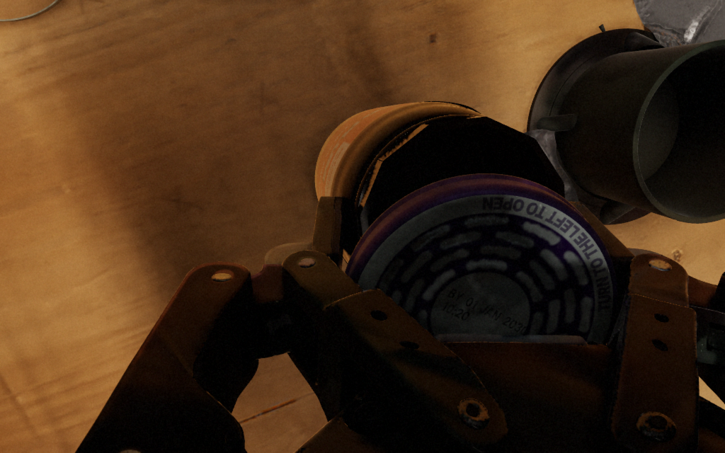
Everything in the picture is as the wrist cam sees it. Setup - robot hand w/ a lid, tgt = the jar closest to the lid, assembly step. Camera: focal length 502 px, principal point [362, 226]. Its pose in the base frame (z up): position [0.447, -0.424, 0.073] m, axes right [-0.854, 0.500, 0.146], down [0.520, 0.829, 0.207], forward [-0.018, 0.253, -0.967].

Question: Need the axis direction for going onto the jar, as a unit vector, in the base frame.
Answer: [0.00, 0.00, -1.00]
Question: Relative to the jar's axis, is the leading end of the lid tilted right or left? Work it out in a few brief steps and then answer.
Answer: Leading end at [472, 301]
10 mm back along its center line: [482, 322]
If it were straight, that would be at [488, 316]
The difference has a component of 4.9 px left
At about 4.08 px/mm, that's 4.9 / 4.08 = 1.2 mm
Its tail end leans asin(1.2 / 10) = 7° that way, so its leading end points right
Final answer: Right
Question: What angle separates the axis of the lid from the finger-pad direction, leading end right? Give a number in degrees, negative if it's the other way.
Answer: 0
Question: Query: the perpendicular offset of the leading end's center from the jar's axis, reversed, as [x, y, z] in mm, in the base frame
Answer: [-11.3, -11.9, 0.0]
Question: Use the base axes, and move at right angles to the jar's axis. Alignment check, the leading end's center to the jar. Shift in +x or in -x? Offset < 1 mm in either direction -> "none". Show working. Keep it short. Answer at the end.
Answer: Move right ≈ 3.8 mm, along [-0.86, 0.50, 0.00]
Move down in the image ≈ -16.0 mm, along [0.50, 0.86, 0.00]
x: 3.8 × -0.86 + -16.0 × 0.5 = -11.3 mm
Final answer: -x
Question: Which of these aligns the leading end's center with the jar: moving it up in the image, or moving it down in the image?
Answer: Up
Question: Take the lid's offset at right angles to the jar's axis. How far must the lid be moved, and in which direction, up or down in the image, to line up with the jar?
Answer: 16.0 mm up
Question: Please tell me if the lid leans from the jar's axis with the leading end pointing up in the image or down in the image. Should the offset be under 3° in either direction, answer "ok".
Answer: Up
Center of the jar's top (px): [467, 226]
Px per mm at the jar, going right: 3.4
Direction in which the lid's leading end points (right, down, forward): [-0.02, -0.35, 0.94]
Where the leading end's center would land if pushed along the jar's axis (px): [452, 281]
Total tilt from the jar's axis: 11°
